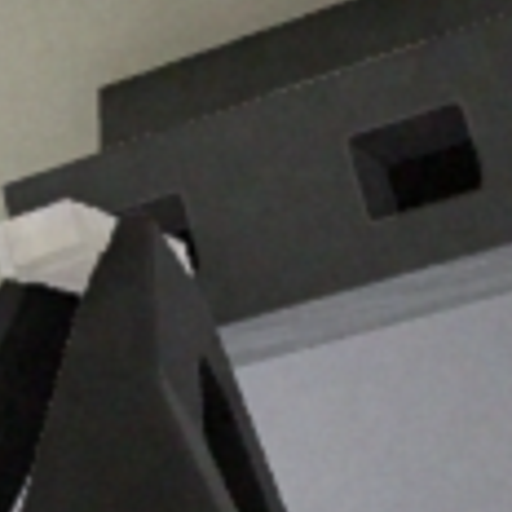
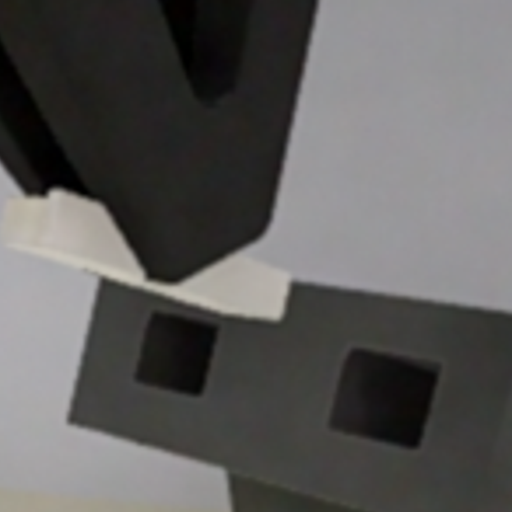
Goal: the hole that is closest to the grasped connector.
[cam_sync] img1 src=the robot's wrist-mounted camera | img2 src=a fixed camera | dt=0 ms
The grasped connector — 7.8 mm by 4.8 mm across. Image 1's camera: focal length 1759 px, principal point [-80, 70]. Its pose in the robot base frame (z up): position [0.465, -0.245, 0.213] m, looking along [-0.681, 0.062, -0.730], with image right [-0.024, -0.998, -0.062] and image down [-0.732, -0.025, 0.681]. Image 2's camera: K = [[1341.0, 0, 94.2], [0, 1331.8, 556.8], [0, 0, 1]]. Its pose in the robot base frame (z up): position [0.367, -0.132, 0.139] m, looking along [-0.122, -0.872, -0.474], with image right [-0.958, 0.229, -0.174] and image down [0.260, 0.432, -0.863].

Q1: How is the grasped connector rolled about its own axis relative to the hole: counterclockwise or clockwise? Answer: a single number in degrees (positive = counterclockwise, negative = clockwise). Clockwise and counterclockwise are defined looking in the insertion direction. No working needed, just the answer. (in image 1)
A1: 1
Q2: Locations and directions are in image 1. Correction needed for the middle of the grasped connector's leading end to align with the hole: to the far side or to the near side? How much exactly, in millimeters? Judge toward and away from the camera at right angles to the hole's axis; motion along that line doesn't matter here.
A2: far side, 9.2 mm
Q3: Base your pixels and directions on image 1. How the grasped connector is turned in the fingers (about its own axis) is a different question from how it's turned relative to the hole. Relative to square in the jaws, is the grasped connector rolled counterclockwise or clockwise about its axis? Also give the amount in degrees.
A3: counterclockwise, 1°
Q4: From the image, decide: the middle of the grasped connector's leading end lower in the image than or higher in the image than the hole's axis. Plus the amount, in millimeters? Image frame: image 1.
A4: lower, 2.2 mm
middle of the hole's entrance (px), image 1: [139, 247]
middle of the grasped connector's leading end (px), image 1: [156, 275]
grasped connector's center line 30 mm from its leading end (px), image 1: [39, 239]
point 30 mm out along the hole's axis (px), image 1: [32, 208]
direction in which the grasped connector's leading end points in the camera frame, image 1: [0.46, 0.21, 0.87]
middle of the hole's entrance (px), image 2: [382, 397]
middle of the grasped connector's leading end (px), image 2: [257, 293]
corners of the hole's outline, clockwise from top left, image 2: [347, 345], [443, 362], [419, 452], [325, 429]
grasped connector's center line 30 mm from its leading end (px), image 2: [36, 219]
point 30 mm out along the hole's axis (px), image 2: [195, 348]
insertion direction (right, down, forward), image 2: [0.72, 0.07, 0.69]
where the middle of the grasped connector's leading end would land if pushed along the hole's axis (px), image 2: [352, 324]
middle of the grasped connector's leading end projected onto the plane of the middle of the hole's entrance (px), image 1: [207, 293]
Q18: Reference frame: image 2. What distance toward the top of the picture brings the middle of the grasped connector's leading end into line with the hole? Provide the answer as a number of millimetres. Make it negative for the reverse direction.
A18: -6.6
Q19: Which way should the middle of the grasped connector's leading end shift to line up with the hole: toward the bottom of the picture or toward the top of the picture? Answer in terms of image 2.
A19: down
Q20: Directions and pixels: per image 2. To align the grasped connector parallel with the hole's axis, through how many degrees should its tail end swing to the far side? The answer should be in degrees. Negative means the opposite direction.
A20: 0
